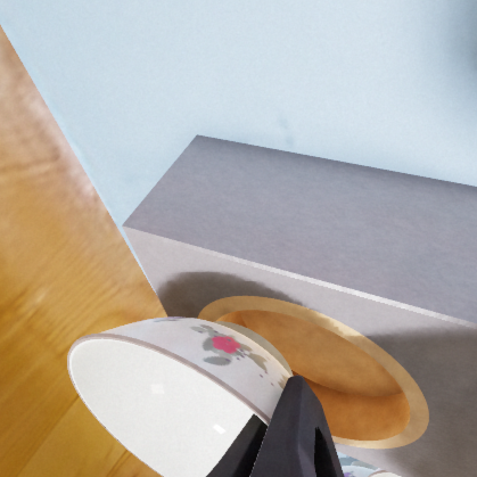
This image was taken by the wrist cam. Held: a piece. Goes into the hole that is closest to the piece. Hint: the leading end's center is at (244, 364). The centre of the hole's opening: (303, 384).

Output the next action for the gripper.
Swing the piece's tail end 4° right and 9° farther from the camera, pivoting on its leading end. Shift the piece 22.5 mm right and 1.9 mm farther from the camera. Then push it straight in.
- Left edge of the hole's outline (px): (210, 333)
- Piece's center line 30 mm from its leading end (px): (199, 428)
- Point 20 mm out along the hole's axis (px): (280, 429)
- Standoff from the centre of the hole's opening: 5.6 mm
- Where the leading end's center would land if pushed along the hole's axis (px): (251, 352)
